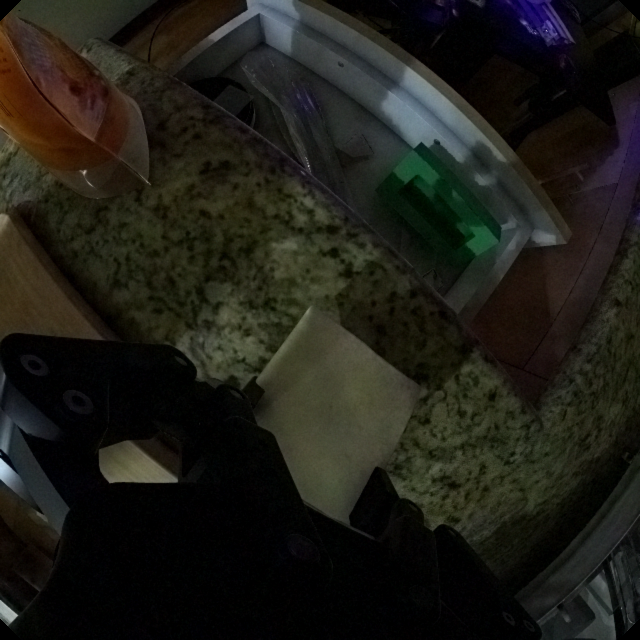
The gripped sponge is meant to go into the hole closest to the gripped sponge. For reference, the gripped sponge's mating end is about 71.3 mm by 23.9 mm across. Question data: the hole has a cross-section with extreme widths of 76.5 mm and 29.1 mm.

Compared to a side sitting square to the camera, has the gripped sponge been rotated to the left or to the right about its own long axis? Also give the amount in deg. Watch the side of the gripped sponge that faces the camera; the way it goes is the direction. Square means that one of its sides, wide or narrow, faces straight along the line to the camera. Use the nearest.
right, 13°

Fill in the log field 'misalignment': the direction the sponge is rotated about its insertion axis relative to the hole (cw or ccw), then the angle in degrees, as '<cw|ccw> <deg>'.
ccw 8

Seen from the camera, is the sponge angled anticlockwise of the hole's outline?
Yes

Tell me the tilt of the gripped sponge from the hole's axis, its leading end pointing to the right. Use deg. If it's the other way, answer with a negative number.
-1

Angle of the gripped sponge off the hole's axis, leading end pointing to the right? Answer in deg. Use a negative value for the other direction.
-1

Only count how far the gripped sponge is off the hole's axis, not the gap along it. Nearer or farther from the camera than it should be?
nearer

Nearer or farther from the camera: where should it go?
farther

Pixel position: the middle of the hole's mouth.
(437, 213)

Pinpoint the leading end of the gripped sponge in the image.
(360, 353)

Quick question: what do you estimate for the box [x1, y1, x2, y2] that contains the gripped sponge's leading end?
[299, 302, 424, 395]

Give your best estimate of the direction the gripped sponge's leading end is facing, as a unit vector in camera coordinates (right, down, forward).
[0.49, -0.69, 0.53]

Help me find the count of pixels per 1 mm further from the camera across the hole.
0.9

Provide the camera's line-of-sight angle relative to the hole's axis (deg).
30°

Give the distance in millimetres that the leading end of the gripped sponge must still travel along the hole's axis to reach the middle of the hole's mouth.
164 mm

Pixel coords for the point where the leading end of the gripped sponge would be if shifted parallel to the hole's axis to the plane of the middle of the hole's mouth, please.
(439, 209)
